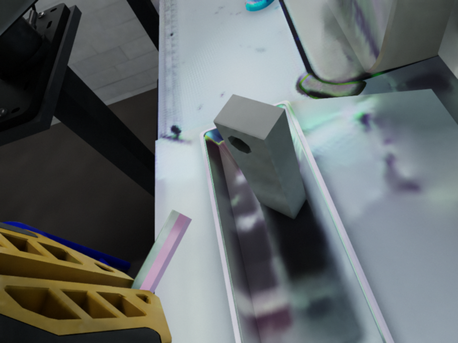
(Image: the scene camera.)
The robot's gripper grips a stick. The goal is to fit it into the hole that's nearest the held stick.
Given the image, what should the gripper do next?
Swing the stick's tail end 7° left and 3° toward the camera, pivoting on its leading end. Move the stick 2.9 mm right. Then guide it straight in.
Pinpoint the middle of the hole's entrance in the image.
(239, 144)
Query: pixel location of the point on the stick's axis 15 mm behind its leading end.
(161, 253)
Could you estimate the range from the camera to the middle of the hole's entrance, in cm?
11.8 cm
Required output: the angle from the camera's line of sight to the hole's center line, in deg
69
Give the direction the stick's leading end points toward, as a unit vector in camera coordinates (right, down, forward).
[0.44, -0.87, 0.22]
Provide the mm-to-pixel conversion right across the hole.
2.6
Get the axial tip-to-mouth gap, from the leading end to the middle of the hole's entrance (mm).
34.5
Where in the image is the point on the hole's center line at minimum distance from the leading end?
(188, 219)
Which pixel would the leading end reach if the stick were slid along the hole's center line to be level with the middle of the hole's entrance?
(233, 139)
